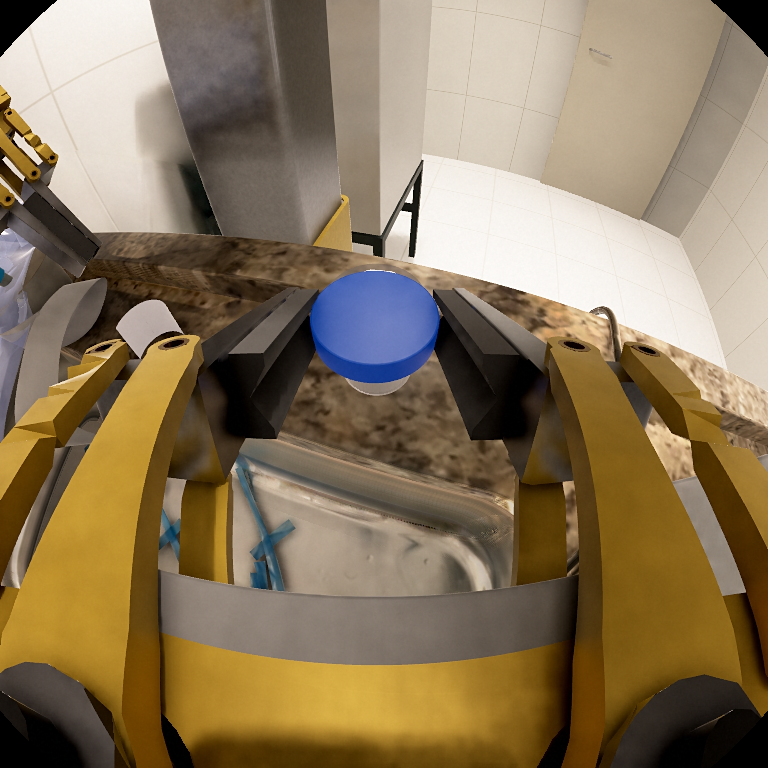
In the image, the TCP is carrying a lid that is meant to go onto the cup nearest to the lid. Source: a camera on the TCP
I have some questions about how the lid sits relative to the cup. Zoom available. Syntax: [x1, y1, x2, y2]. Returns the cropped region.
[270, 240, 530, 500]
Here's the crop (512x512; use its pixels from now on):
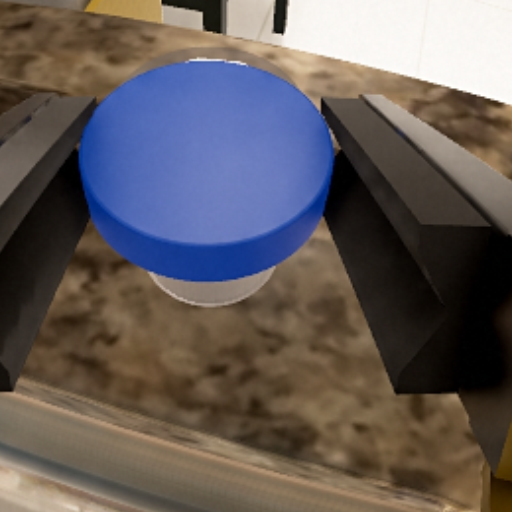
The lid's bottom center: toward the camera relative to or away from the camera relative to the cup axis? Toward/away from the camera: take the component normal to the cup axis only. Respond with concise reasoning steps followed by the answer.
Bottom at (206, 178), cup at (207, 117)
Gap along the axis ≈ 9.1 mm
Pushed straight on, it lands at (207, 206)
Its miss has a component of 88.1 px toward the camera
Scale that way ≈ 3.72 px/mm
Offset = 88.1 / 3.72 = 23.7 mm
=> Toward
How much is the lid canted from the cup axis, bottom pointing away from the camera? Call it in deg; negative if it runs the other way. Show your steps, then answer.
Bottom at (206, 178)
10 mm back along its center line: (206, 142)
If it were straight, that would be at (205, 144)
The difference has a component of 2.2 px away from the camera
At about 4.32 px/mm, that's 2.2 / 4.32 = 0.5 mm
Its upper end leans asin(0.5 / 10) = 3° that way, so its bottom points toward the camera
=> -3
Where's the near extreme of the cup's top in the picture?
(209, 189)
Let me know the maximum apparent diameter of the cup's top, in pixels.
178 px
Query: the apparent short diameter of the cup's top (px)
130 px
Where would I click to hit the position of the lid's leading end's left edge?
(86, 181)
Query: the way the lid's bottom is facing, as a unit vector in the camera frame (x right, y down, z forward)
[-0.02, 0.52, 0.85]
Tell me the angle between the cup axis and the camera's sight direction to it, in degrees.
42°
